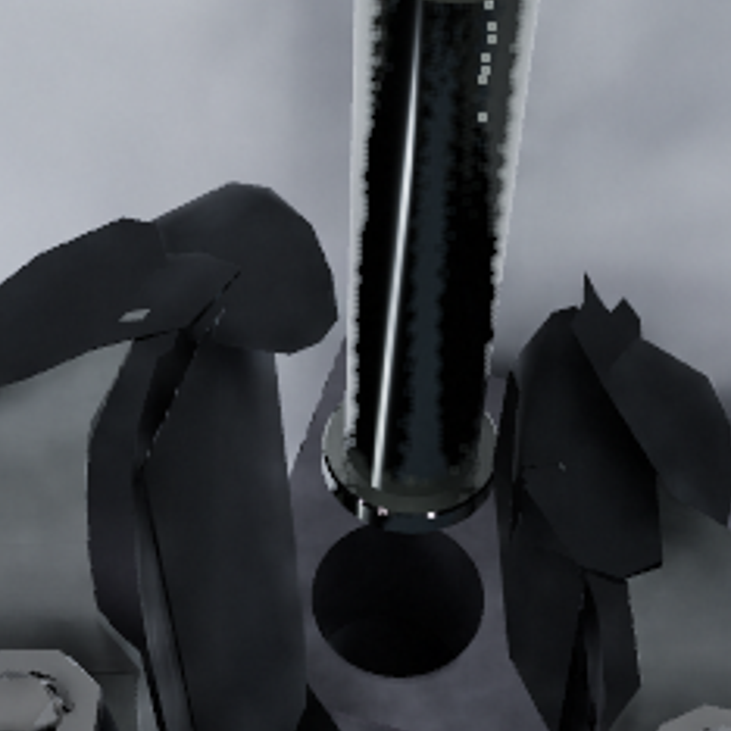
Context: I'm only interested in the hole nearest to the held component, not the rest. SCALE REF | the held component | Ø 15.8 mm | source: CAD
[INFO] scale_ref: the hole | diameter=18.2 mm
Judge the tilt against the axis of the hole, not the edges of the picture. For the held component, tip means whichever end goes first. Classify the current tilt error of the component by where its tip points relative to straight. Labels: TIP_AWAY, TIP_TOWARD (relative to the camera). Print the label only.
TIP_TOWARD
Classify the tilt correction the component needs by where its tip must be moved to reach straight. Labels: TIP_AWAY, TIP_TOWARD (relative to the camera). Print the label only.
TIP_AWAY
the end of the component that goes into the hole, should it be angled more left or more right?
left
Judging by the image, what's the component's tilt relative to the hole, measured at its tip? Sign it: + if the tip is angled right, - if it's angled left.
2°
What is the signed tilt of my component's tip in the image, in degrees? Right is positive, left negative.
2°
